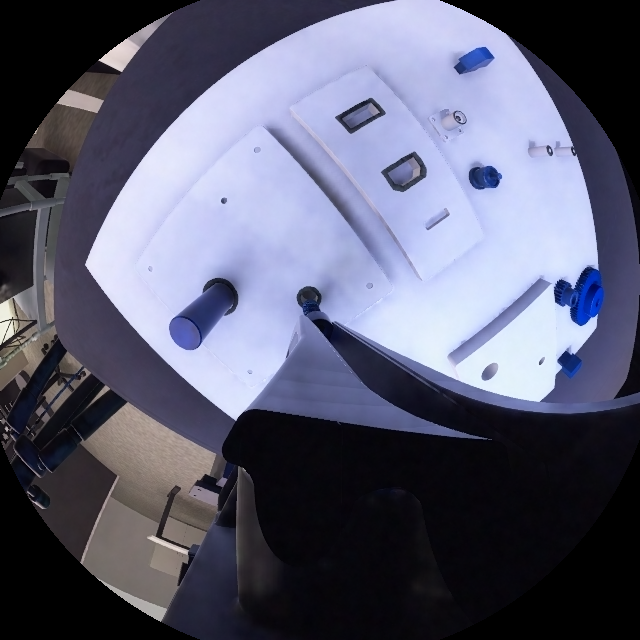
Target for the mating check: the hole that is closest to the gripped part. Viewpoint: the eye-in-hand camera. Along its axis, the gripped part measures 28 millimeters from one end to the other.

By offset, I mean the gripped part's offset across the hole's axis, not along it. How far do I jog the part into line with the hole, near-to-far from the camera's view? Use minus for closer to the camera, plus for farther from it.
-2 mm
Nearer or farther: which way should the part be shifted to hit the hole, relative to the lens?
Nearer
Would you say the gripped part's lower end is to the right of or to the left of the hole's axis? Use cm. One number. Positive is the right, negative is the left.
0.1
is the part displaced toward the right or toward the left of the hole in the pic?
toward the right
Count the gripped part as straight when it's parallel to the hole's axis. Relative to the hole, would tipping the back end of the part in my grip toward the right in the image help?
No
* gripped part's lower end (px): (310, 306)
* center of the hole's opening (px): (309, 298)
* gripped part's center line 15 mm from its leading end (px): (314, 319)
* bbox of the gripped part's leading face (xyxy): [302, 298, 317, 313]
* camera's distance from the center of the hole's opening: 12.3 cm
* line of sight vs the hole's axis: 20.2°
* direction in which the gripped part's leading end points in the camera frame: [-0.16, -0.43, 0.89]
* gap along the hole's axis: 0.6 cm
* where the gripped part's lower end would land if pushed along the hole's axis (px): (310, 301)
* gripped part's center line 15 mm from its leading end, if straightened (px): (309, 318)
